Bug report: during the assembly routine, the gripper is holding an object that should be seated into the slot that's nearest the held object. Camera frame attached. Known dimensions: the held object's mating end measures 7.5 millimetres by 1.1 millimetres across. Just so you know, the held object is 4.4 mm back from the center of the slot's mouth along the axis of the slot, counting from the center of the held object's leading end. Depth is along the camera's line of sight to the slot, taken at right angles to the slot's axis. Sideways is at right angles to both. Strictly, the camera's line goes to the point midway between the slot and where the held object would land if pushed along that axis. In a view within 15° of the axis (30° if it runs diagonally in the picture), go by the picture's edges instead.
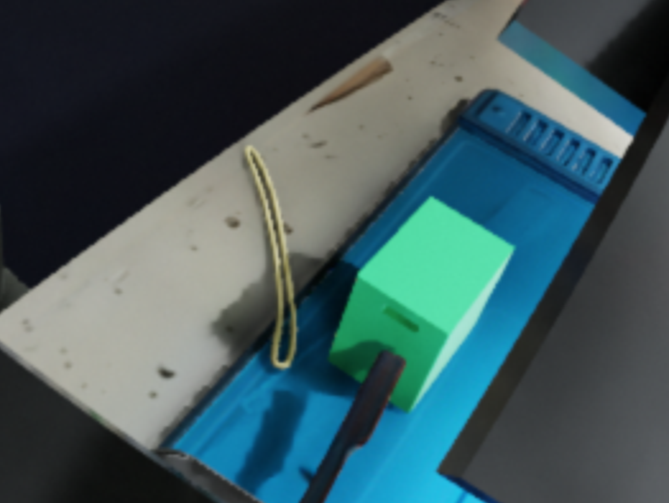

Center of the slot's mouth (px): (400, 318)
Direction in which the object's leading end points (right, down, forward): [0.43, -0.64, 0.63]
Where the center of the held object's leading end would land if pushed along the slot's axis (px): (405, 341)
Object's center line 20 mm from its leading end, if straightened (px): (347, 413)
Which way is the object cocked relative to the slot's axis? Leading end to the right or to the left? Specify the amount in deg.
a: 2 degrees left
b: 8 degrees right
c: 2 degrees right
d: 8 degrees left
d
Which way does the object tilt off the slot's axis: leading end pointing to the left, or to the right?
Left
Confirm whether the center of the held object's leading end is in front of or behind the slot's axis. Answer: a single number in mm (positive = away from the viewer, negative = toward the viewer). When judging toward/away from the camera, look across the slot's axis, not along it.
4.9
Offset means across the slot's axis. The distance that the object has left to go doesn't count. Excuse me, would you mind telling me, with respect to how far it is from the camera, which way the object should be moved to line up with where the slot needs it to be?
Nearer the camera
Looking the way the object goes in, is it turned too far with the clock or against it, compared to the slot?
With it
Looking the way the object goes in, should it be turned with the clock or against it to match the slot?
Against it
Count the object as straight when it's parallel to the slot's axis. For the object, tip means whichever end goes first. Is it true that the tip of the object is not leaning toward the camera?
No
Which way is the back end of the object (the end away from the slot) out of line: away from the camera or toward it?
Away from the camera
